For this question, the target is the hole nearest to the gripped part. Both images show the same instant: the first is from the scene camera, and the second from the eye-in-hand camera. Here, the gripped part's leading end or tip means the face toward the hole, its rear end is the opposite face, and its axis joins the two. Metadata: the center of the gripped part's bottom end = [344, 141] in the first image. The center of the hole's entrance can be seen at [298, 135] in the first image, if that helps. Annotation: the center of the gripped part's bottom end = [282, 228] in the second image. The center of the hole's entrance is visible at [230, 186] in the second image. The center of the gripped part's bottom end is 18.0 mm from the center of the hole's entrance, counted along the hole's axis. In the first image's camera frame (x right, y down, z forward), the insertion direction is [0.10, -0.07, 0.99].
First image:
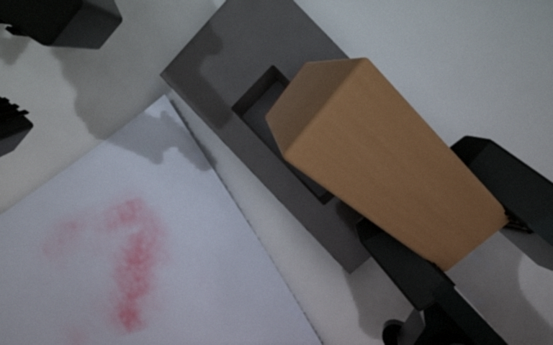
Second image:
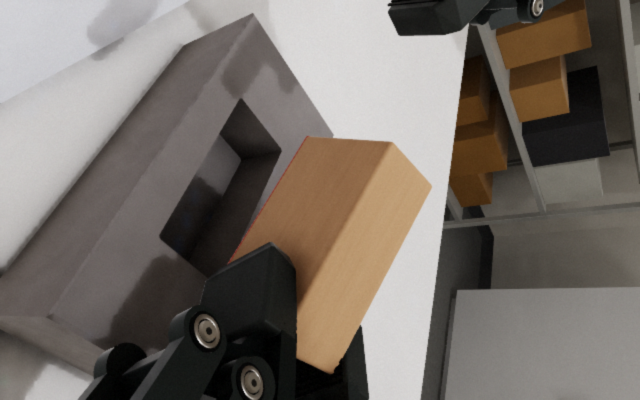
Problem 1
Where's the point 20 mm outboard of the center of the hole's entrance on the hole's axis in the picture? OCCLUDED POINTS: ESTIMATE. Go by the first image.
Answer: [298, 129]
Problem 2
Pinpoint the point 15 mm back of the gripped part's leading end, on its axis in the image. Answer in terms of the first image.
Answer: [371, 161]
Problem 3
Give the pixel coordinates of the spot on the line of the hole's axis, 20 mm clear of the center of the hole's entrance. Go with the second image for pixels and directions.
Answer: [288, 175]
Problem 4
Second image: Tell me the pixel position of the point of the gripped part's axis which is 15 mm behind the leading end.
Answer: [319, 242]
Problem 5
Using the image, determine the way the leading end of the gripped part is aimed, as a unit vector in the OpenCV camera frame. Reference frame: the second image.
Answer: [-0.60, -0.15, 0.79]
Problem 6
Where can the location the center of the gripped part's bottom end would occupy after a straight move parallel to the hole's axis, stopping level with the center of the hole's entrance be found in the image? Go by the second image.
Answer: [230, 234]
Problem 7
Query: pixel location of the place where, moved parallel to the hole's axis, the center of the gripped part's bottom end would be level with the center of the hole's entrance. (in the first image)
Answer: [334, 144]
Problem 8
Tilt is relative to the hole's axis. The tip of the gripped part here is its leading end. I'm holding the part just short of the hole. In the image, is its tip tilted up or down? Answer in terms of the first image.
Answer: Up
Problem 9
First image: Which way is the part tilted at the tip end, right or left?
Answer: Left
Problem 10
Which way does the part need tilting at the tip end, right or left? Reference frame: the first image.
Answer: Right
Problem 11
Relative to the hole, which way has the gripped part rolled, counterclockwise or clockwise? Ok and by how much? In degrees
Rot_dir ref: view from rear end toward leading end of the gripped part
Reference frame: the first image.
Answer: Counterclockwise, 8.1°
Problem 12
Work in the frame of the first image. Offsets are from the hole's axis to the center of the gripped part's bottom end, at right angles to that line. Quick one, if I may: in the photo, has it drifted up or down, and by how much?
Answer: Down, 3.4 mm
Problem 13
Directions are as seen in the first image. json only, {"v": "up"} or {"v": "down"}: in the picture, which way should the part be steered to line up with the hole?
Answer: {"v": "up"}
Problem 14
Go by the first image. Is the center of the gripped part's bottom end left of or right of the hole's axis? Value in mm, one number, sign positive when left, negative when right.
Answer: -12.9
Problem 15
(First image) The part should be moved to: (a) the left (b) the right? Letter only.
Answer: a
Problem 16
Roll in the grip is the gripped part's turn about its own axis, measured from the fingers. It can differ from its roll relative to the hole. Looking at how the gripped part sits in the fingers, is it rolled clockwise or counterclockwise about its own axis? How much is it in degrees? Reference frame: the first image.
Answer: Counterclockwise, 6.9°
